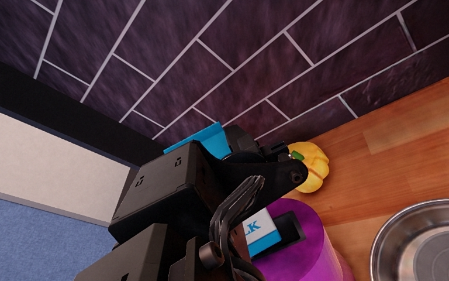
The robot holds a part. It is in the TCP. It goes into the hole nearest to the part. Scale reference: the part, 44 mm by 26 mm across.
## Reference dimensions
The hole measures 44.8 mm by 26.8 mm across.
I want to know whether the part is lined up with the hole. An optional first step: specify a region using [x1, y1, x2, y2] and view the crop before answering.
[110, 71, 320, 281]
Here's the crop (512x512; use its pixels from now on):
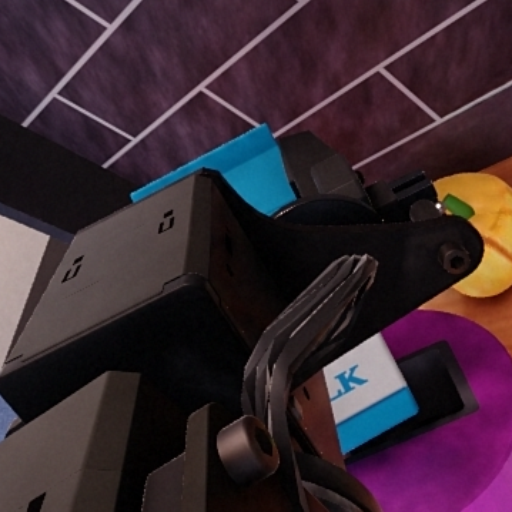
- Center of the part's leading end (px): (345, 424)
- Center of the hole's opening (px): (385, 403)
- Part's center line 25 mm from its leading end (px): (308, 358)
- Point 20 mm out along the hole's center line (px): (360, 359)
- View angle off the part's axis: 55 degrees
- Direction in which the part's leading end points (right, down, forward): [0.46, 0.87, 0.18]
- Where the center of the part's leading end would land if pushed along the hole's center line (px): (351, 434)
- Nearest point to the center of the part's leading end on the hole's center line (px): (379, 392)
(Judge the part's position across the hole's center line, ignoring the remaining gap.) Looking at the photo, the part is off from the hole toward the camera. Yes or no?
Yes
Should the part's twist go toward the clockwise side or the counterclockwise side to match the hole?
clockwise
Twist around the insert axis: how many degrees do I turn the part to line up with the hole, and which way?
9°, clockwise
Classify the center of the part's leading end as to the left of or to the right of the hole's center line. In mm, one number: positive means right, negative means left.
-14.3
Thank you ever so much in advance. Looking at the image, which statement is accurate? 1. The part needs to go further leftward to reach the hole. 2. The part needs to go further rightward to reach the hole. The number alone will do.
2
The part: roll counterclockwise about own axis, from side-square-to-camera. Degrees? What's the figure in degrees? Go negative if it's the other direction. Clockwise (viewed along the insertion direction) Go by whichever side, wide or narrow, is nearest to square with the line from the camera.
-5
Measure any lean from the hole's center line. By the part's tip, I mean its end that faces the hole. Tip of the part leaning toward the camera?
Yes
